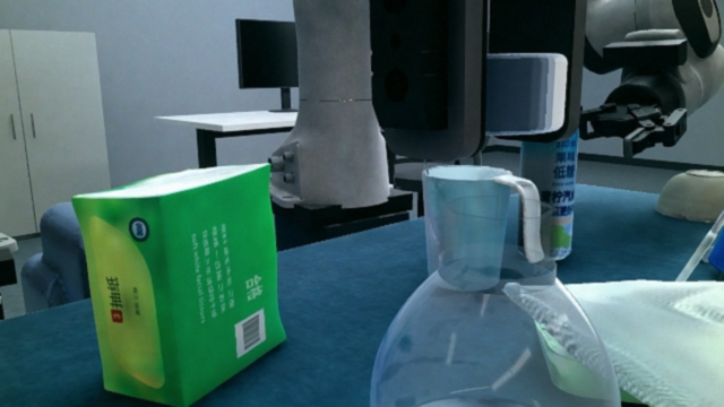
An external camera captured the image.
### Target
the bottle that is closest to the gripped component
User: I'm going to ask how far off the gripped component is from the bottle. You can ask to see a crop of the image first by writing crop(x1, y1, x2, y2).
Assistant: crop(380, 0, 610, 230)
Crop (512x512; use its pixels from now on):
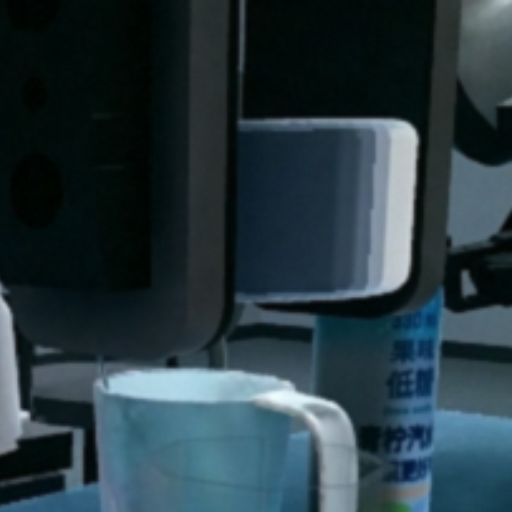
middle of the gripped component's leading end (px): (248, 286)
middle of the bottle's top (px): (263, 460)
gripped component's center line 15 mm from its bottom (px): (253, 133)
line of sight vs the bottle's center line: 77 degrees
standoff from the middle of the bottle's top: 16.8 mm
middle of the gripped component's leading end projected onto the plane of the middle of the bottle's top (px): (242, 449)

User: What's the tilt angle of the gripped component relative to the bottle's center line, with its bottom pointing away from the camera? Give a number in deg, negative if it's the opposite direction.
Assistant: 0

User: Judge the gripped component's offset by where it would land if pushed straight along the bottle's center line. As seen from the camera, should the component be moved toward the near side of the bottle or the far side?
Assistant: near

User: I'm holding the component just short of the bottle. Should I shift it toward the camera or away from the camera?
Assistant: I should shift it toward the camera.
